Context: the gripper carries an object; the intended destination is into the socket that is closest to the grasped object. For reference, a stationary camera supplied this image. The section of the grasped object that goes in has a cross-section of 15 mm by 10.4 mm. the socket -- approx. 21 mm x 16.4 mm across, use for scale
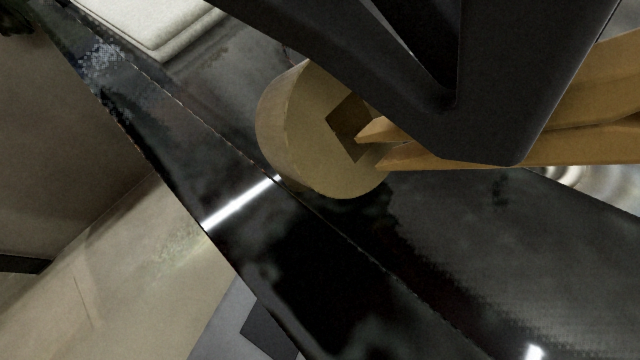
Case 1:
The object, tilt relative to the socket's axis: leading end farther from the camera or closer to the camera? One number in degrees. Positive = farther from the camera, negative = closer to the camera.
9
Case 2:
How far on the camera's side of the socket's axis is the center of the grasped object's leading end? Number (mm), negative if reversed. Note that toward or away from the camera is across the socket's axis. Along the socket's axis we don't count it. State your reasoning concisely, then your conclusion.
Leading end at (375, 145), socket at (355, 127)
Gap along the axis ≈ 5.8 mm
Pushed straight in, it lands at (364, 144)
Its miss has a component of 10.9 px farther from the camera
Scale that way ≈ 2.14 px/mm
Offset = 10.9 / 2.14 = 5.1 mm
Final answer: -5.1
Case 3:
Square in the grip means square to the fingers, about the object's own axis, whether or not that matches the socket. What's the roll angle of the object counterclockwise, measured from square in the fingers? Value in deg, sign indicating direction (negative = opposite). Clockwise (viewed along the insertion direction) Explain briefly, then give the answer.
Across its leading end, its midline runs from (363, 128) to (387, 161)
Square in the fingers, that would run from (362, 130) to (388, 160)
So it's rolled about 6° clockwise
Final answer: -6
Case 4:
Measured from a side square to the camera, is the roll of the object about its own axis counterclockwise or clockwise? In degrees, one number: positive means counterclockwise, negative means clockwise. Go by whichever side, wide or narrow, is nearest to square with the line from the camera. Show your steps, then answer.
Across its leading end, its midline runs from (363, 128) to (387, 161)
Square to the camera, that would run from (372, 124) to (378, 166)
So it's rolled about 30° counterclockwise
Final answer: 30
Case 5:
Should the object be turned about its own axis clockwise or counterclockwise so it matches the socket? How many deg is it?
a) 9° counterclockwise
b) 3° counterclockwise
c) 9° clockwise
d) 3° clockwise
b
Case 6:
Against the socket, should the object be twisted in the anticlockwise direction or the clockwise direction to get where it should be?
anticlockwise
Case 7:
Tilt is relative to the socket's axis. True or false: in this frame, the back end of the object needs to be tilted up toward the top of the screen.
False
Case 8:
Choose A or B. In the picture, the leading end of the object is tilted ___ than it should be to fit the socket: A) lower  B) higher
A
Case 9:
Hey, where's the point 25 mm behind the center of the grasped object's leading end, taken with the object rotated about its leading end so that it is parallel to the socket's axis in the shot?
(443, 152)
